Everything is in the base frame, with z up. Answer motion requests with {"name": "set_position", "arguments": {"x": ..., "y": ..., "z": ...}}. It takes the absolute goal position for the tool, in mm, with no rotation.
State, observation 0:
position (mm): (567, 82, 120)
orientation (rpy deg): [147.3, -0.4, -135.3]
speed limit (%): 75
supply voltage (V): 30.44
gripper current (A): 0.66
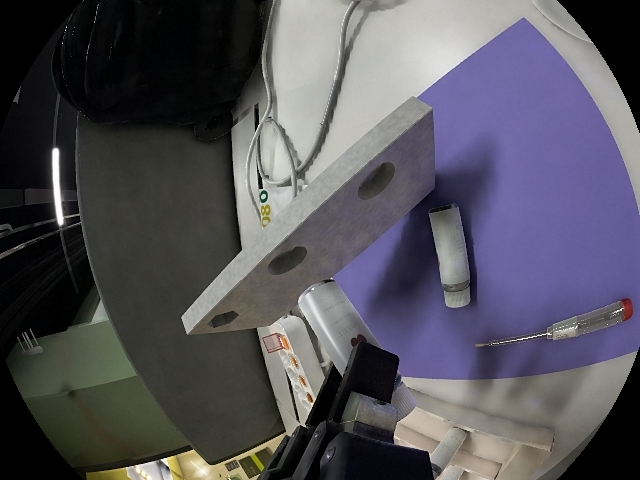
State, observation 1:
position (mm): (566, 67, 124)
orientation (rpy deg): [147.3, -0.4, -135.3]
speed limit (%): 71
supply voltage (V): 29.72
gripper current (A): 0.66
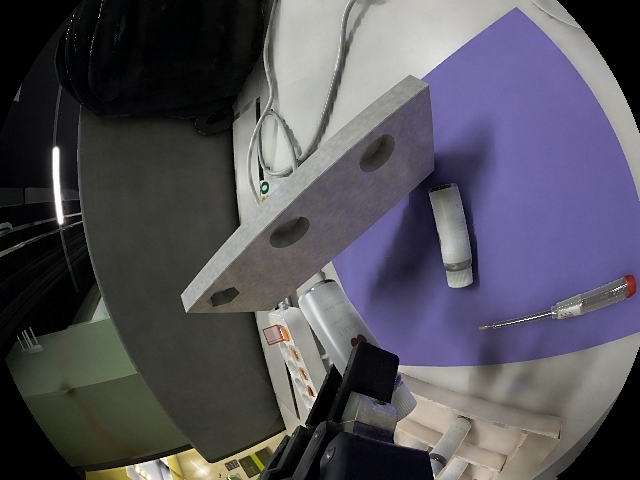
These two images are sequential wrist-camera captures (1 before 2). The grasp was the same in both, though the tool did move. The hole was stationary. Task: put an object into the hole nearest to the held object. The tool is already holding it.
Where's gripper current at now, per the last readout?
0.66 A

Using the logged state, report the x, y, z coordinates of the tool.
(566, 67, 124)

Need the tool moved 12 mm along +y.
{"name": "set_position", "arguments": {"x": 566, "y": 79, "z": 124}}
